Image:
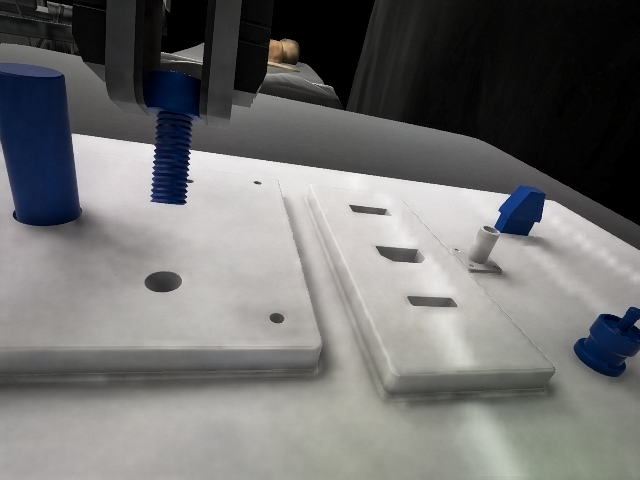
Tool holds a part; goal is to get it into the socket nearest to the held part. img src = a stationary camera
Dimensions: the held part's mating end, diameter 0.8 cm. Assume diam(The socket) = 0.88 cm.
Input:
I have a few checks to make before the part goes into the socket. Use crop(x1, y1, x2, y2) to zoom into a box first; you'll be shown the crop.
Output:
crop(0, 70, 350, 420)
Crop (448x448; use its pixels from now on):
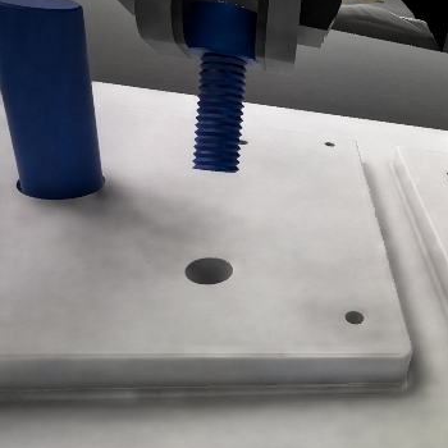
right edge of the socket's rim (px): [232, 269]
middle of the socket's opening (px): [209, 270]
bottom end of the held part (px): [215, 170]

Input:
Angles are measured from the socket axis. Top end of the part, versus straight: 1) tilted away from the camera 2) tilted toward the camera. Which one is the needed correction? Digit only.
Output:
2

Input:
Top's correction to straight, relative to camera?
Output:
24° toward the camera.
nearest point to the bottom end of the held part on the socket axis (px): [210, 169]
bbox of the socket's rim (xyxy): [185, 257, 232, 284]
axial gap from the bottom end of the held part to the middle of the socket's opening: 23 mm
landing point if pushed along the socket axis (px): [214, 270]
